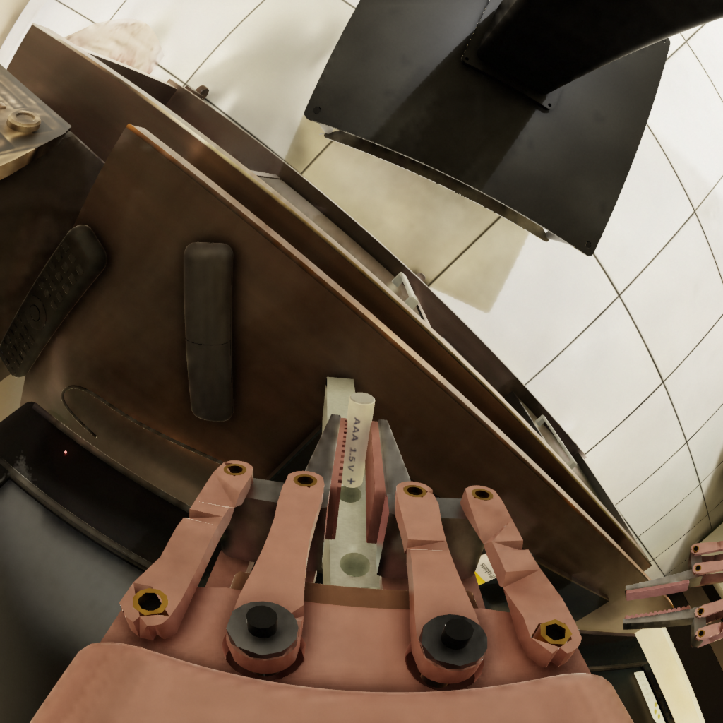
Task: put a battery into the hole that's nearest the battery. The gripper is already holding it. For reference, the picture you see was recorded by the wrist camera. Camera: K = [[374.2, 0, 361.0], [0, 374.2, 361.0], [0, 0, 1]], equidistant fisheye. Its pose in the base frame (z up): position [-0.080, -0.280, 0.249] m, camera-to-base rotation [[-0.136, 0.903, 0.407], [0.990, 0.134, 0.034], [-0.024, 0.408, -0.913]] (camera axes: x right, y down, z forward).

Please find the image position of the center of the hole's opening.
[349, 493]
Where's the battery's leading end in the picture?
[350, 483]
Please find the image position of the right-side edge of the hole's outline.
[361, 495]
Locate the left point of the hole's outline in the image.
[336, 491]
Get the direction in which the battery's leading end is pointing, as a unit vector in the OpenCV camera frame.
[-0.12, 0.93, 0.35]
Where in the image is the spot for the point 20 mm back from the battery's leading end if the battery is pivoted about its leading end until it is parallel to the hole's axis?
[356, 449]
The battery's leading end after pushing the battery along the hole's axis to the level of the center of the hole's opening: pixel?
[348, 495]
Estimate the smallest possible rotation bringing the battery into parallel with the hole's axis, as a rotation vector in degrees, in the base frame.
[0, 3, -1]
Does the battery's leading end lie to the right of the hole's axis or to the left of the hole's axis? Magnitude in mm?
0.0 mm
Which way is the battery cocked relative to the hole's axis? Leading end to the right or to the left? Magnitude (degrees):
right, 1°
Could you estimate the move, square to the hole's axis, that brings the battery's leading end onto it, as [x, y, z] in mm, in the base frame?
[0.0, 0.1, -1.5]
